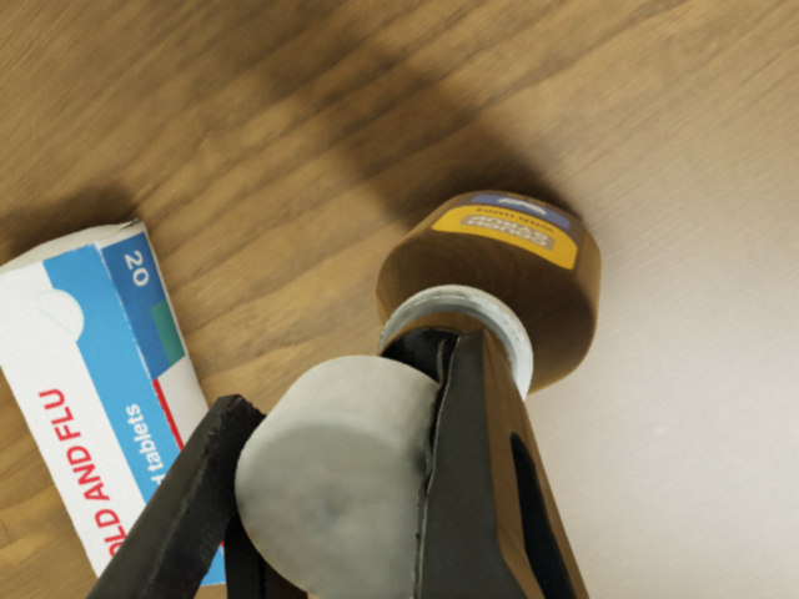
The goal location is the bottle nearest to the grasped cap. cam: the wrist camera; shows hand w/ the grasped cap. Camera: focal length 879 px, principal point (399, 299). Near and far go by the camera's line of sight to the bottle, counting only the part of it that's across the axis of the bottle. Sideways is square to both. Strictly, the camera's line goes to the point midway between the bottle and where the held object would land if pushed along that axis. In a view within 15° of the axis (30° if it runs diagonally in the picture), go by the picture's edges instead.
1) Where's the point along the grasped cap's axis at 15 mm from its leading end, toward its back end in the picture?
(340, 514)
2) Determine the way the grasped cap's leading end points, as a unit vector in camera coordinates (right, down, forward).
[0.28, -0.36, 0.89]
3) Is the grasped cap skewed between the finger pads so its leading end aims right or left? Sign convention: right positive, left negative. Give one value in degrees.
2
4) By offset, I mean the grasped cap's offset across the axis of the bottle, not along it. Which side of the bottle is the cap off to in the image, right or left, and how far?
Left, 3.7 mm
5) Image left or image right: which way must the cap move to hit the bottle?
Image right
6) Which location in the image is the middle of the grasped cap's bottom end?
(376, 452)
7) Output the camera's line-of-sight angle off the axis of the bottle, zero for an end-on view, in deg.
26°
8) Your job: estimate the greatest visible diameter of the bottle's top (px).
144 px
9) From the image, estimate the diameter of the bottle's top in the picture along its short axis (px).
128 px
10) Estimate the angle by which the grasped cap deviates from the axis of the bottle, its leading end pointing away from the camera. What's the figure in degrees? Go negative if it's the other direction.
-5
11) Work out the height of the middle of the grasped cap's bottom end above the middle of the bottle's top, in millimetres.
32.0 mm
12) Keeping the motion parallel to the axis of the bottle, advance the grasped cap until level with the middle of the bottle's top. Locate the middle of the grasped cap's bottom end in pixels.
(425, 370)
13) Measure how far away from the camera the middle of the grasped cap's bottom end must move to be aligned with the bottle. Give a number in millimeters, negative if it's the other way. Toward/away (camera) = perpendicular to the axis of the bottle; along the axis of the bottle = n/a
2.9
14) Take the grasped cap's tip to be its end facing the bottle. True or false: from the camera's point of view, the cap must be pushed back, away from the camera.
True
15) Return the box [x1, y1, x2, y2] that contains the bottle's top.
[368, 326, 508, 458]
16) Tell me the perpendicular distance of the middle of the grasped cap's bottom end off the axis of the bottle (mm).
4.7 mm
